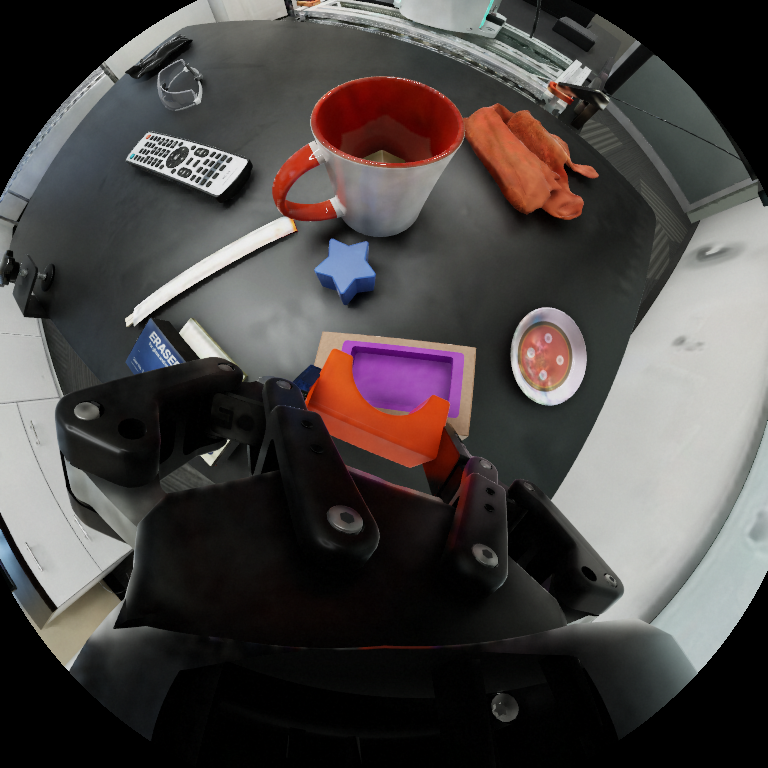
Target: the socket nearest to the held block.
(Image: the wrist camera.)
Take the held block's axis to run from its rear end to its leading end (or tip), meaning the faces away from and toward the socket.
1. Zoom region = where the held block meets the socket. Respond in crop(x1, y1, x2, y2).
crop(240, 260, 550, 570)
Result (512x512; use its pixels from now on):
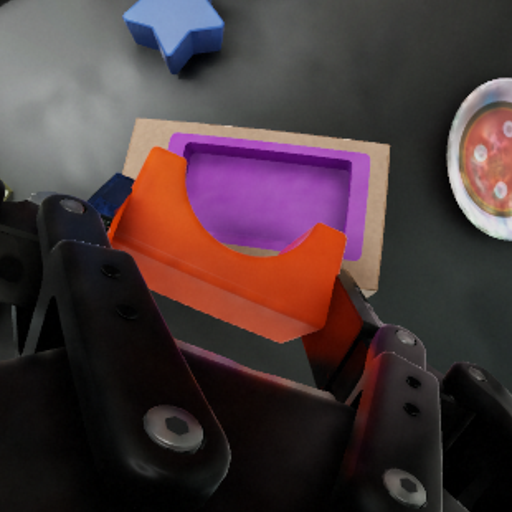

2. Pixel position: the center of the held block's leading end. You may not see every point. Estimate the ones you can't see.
[209, 266]

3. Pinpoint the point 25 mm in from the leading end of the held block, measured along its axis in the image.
[234, 240]

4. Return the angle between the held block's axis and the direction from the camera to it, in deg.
23°

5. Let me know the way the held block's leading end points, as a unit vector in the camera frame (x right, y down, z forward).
[-0.32, 0.39, 0.86]

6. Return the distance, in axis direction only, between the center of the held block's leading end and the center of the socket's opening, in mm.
26.1 mm

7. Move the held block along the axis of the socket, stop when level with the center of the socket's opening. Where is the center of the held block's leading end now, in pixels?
[221, 278]

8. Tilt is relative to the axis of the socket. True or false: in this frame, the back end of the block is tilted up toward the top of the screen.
True

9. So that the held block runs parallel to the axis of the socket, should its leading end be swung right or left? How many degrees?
right, 26°

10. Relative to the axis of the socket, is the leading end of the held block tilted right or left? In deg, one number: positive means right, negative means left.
-26

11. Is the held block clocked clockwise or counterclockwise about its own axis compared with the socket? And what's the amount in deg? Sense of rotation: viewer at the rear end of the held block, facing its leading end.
clockwise, 10°

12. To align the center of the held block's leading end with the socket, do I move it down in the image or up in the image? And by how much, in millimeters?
up, 31.9 mm

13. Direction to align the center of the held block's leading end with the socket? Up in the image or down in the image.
up

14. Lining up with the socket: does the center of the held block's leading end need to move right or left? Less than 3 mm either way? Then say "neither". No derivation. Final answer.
right

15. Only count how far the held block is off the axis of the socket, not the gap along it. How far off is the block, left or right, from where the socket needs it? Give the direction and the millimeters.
14.6 mm left
